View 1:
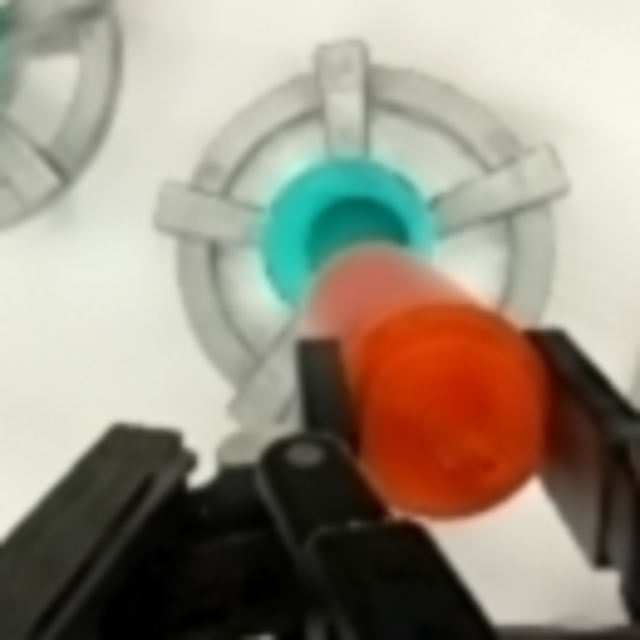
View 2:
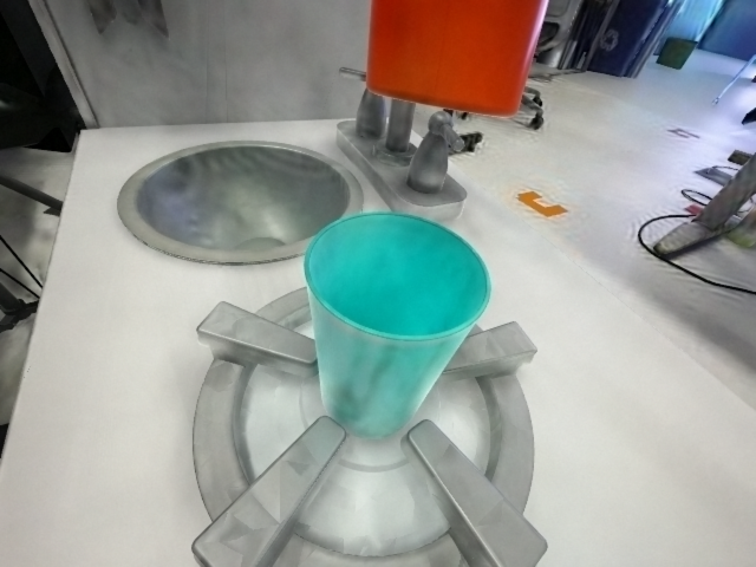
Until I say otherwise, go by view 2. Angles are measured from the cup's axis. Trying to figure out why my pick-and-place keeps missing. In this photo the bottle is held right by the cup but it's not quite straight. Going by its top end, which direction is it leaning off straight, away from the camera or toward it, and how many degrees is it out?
Away from the camera, 14°
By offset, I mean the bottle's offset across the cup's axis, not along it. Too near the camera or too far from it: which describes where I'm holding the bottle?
Too far from it.
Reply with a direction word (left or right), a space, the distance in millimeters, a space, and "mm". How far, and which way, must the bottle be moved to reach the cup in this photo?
left 0.8 mm
